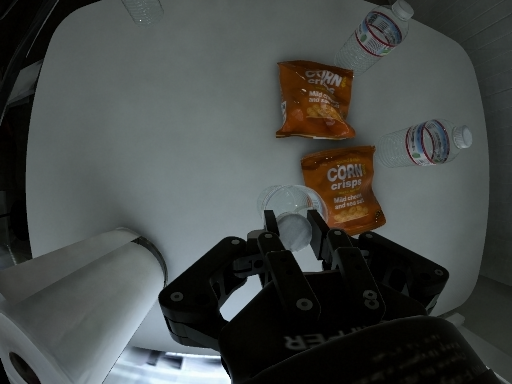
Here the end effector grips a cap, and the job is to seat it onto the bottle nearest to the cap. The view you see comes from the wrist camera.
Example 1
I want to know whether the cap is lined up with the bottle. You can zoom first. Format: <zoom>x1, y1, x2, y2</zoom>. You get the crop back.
<zoom>200, 170, 330, 300</zoom>
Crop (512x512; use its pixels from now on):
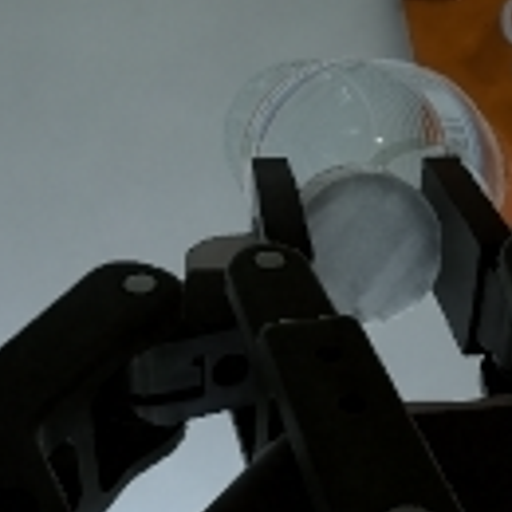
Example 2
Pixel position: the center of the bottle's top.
[419, 204]
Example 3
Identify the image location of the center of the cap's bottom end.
[354, 236]
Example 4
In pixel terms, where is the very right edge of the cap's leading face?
[426, 234]
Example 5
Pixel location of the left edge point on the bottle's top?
[354, 206]
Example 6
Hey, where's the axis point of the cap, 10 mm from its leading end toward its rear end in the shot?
[363, 246]
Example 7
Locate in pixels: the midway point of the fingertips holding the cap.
[351, 201]
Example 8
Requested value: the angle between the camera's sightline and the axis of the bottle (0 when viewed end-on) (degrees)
19 deg
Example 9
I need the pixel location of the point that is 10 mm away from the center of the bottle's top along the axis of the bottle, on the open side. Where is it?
[433, 212]
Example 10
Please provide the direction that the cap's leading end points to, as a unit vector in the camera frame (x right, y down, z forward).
[-0.03, -0.02, 1.00]
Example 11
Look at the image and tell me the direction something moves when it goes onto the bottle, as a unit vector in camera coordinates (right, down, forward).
[-0.07, -0.03, 1.00]
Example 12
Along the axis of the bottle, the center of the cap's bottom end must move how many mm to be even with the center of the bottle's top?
Unclear from this far: roughly 8 to 30 mm. A closer look would settle it.
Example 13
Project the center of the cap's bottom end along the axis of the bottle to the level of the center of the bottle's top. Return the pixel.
[328, 214]
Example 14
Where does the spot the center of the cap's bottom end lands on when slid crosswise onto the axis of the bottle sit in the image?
[456, 225]
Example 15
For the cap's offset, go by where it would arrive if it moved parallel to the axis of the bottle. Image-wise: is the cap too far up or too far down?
Too far down
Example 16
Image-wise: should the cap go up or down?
Up
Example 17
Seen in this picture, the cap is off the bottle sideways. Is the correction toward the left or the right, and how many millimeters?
Toward the right, 20.6 mm
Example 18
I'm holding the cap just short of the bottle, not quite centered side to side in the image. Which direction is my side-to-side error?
Leftward.
